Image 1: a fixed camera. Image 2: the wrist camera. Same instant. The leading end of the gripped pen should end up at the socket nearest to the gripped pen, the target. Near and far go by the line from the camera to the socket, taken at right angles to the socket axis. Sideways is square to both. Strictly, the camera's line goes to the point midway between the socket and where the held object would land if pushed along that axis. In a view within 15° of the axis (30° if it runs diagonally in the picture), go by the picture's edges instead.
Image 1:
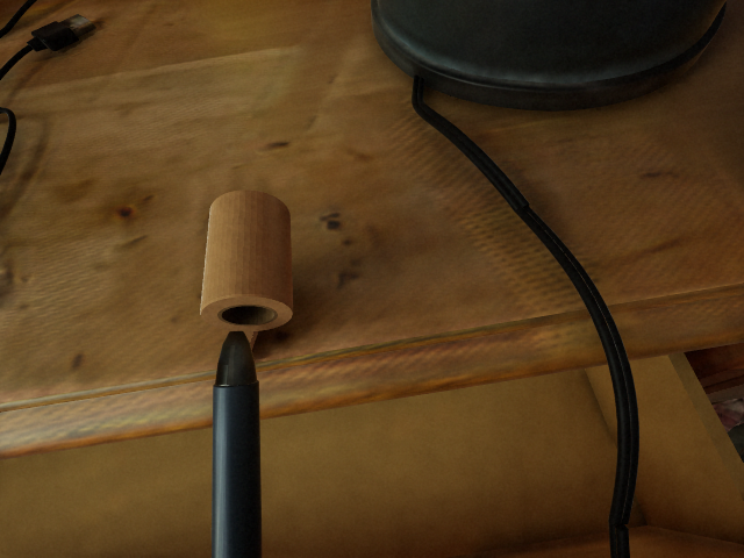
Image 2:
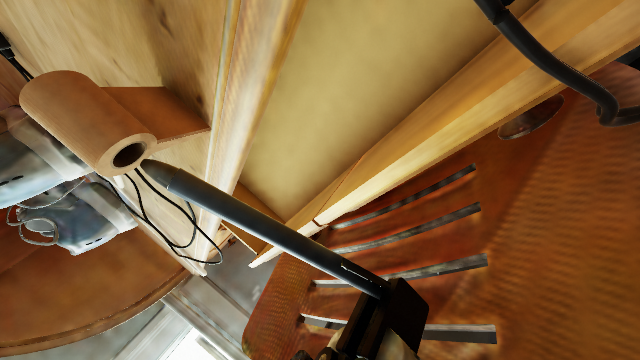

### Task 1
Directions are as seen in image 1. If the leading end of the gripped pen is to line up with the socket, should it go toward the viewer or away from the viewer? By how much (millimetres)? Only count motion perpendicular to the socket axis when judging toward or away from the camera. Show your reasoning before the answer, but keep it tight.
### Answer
Image 1: leading end at [236, 330], socket at [248, 315]
Image 2: leading end at [141, 161], socket at [129, 155]
Let g be the gap along the axis, d the offset away from image 1's camera, and s the offset to the right in image 1
s ≈ -2.6 mm
In image 1 it looks 3.5 mm out along the axis: 0.92 g + 0.4 d + 0.01 s = 3.5
In image 2 it looks -1.0 mm across the axis (down is positive): -0.81 d - 0.59 s = -1.0
Solving: g = 2.5 mm, d = 3.1 mm
Answer: toward, 3.1 mm

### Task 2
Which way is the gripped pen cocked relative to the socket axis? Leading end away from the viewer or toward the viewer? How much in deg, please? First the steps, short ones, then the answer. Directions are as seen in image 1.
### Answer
If it were straight, the gripped pen would be seen about 68° from end-on
It's seen about 84° from end-on
Its back end leans 84 - 68 = 16° away from the viewer, so its leading end points toward the viewer
Answer: toward, 16°

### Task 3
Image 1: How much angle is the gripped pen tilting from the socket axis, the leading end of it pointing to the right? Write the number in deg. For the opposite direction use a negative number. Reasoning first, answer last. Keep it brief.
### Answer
Leading end at [236, 330]
30 mm back along its center line: [236, 465]
If it were straight, that would be at [229, 468]
The difference has a component of 6.4 px to the right
At about 5.03 px/mm, that's 6.4 / 5.03 = 1.3 mm
Its back end leans asin(1.3 / 30) = 2° that way, so its leading end points to the left
Answer: -2

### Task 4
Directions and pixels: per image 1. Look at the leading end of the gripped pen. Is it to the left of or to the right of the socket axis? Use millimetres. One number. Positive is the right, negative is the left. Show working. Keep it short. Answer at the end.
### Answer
Leading end at [236, 330], socket at [248, 315]
Gap along the axis ≈ 2.5 mm
Pushed straight in, it lands at [236, 320]
Its miss has a component of 11.4 px to the left
Scale that way ≈ 4.37 px/mm
Offset = 11.4 / 4.37 = 2.6 mm
Answer: -2.6
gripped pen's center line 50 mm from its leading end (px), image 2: [260, 225]
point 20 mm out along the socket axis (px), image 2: [173, 193]
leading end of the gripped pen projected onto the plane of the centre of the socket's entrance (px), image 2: [136, 157]

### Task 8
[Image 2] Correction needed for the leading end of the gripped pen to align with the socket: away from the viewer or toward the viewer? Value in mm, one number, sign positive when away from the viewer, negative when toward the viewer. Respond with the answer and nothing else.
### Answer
-3.9

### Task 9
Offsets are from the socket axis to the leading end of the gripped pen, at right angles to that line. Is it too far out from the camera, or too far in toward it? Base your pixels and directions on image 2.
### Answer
Too far out from the camera, 3.9 mm.
